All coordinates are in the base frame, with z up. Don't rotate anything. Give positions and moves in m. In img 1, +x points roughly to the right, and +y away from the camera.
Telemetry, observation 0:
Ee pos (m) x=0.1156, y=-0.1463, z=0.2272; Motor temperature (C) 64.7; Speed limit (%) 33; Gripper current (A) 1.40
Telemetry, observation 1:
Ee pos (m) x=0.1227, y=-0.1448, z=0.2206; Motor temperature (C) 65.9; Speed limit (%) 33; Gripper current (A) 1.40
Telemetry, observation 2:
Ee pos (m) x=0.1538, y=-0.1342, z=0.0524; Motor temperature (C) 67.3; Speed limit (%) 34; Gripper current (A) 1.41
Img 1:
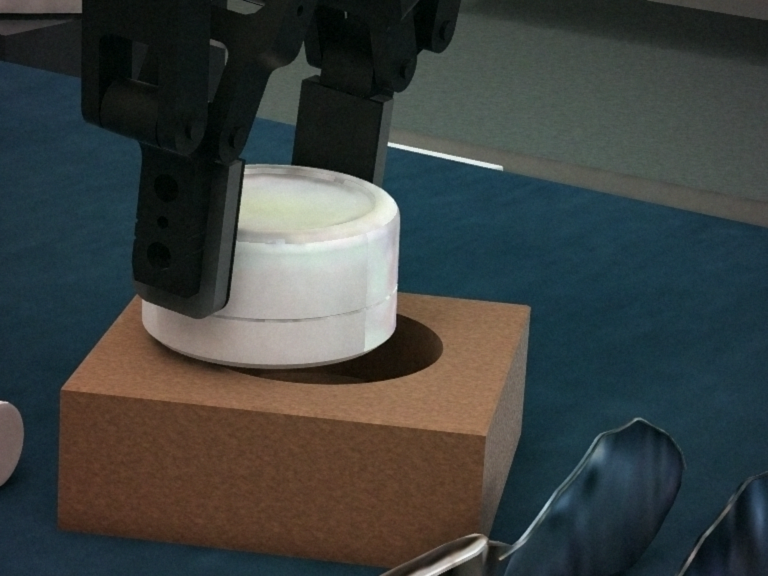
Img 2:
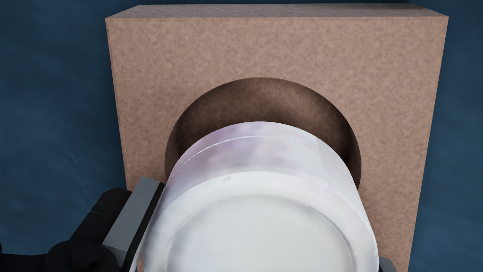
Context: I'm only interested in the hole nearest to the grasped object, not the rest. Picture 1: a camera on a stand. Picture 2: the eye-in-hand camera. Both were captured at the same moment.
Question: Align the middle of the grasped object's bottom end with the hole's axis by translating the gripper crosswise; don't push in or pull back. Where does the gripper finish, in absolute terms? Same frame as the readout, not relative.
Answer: x=0.1648, y=-0.1365, z=0.0524

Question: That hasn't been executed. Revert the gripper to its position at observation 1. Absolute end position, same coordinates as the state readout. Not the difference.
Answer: x=0.1227, y=-0.1448, z=0.2206
